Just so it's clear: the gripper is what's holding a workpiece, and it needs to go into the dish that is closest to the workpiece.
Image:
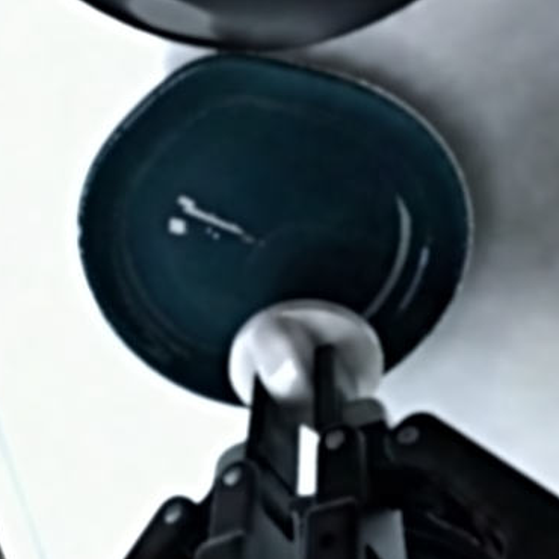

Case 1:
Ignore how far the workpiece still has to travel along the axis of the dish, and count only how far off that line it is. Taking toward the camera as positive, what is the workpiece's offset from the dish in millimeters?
-32.1 mm
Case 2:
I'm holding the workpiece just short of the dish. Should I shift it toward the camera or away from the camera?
I should shift it toward the camera.
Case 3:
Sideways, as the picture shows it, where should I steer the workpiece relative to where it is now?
Further left
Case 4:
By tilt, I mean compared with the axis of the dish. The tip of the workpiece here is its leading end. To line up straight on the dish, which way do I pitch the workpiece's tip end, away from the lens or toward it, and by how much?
Away from the lens, 4°
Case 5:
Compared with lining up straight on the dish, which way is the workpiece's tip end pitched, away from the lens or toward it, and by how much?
Toward the lens, 4°
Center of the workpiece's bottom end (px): (305,361)
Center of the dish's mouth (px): (269,262)
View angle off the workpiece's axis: 40°
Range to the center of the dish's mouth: 19.1 cm
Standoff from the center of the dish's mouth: 10.5 mm
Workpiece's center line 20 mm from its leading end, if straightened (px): (306,399)
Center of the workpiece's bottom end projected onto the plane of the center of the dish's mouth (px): (305,344)
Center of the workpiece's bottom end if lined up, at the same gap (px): (268,277)
